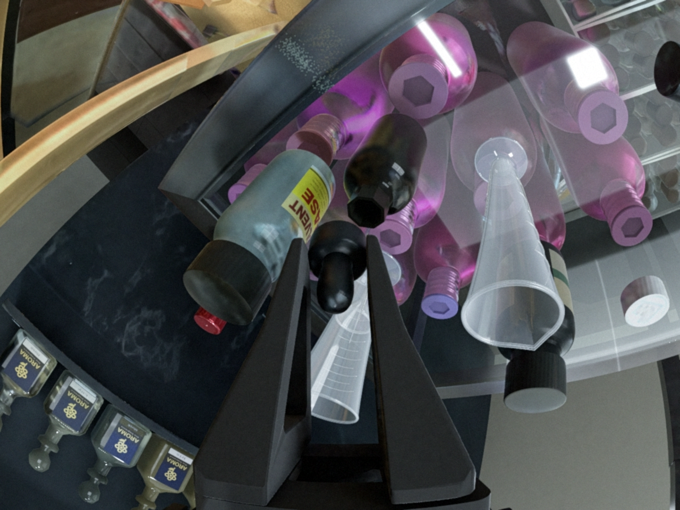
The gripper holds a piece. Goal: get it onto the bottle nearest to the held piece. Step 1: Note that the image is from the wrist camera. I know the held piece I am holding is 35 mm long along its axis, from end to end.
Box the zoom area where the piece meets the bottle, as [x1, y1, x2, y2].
[220, 160, 400, 340]
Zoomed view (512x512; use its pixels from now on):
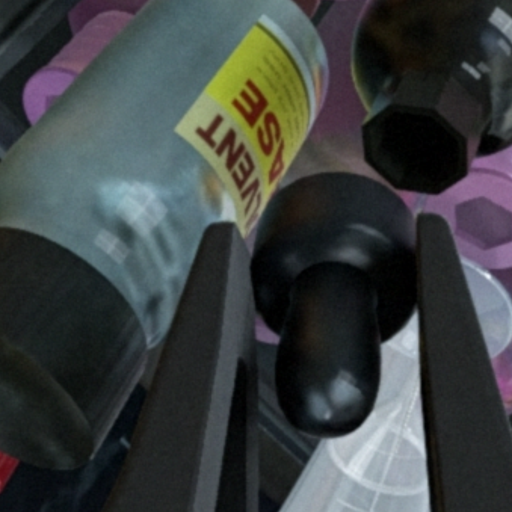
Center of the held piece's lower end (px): (337, 238)
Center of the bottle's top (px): (414, 150)
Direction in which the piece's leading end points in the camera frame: [0.04, -0.58, 0.82]
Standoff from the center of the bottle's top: 19.9 mm
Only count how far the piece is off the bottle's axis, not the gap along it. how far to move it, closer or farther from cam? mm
closer, 2.9 mm
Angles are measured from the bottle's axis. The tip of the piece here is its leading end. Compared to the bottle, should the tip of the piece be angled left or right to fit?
Right.
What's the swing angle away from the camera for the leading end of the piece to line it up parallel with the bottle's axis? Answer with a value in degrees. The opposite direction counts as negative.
-15
